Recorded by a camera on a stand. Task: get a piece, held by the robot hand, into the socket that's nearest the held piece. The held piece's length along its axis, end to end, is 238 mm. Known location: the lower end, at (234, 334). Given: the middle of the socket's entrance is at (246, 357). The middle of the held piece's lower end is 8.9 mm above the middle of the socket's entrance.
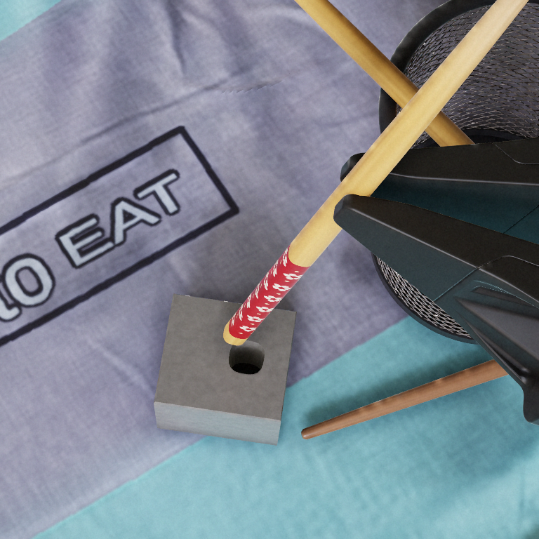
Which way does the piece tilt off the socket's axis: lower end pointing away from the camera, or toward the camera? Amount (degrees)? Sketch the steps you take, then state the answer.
Lower end at (234, 334)
50 mm back along its center line: (271, 289)
If it were straight, that would be at (236, 280)
The difference has a component of 6.3 px toward the camera
At about 3.18 px/mm, that's 6.3 / 3.18 = 2.0 mm
Its upper end leans asin(2.0 / 50) = 2° that way, so its lower end points away from the camera
Final answer: Away, 2°
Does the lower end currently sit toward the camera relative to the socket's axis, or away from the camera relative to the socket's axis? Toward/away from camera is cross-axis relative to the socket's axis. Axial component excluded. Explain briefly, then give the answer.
Lower end at (234, 334), socket at (246, 357)
Gap along the axis ≈ 8.9 mm
Pushed straight in, it lands at (233, 343)
Its miss has a component of 13.2 px away from the camera
Scale that way ≈ 2.87 px/mm
Offset = 13.2 / 2.87 = 4.6 mm
Final answer: Away
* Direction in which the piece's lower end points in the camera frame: [-0.24, 0.31, 0.92]
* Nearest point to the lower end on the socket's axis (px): (247, 348)
